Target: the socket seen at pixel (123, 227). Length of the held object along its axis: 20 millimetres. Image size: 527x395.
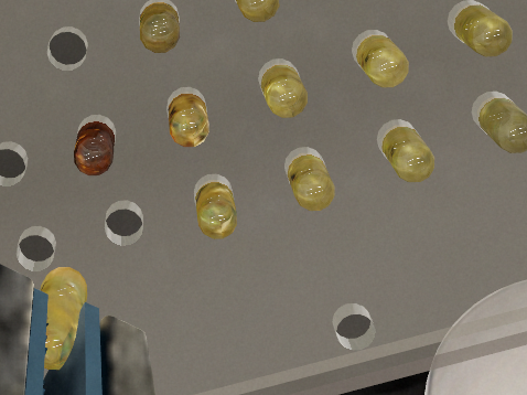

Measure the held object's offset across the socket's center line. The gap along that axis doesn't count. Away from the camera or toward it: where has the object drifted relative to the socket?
Toward it

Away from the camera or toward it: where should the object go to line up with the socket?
Away from it

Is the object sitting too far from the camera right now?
No

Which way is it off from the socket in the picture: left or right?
Left

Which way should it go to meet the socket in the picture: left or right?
Right

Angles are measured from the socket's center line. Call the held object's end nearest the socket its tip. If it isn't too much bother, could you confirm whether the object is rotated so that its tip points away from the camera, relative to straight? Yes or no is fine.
No

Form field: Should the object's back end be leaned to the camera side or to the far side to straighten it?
The back end should be leaned 12° to the camera side.
